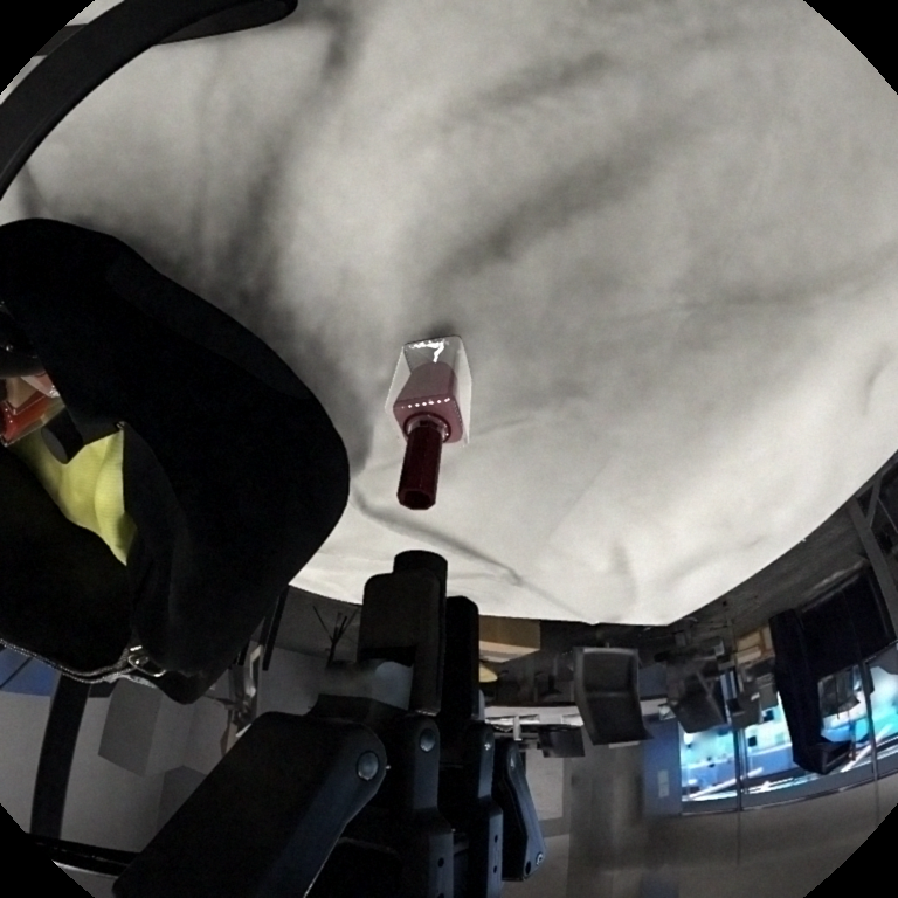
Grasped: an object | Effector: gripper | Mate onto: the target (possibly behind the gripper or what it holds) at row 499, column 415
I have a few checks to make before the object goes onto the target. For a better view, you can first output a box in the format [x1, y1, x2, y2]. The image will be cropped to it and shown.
[360, 460, 500, 600]
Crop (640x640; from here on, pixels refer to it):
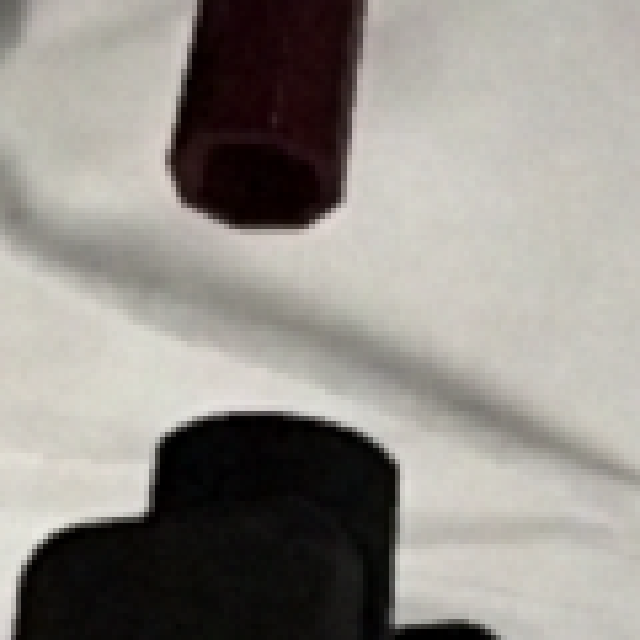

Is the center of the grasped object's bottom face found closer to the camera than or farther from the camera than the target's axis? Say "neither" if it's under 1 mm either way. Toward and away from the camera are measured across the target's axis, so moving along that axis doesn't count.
farther

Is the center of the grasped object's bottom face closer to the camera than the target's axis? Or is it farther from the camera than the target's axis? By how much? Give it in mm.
farther, 7.9 mm

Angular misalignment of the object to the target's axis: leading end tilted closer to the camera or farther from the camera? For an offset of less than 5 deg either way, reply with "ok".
ok

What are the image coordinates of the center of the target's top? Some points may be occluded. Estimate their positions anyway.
[254, 183]

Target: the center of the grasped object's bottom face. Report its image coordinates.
[277, 465]

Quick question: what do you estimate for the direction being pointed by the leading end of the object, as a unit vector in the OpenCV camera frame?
[0.04, -0.74, 0.67]

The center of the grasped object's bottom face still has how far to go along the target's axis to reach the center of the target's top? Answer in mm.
17.6 mm

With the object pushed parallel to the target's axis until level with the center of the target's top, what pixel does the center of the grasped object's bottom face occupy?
[304, 252]

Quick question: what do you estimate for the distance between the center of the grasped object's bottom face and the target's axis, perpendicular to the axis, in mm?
8.9 mm
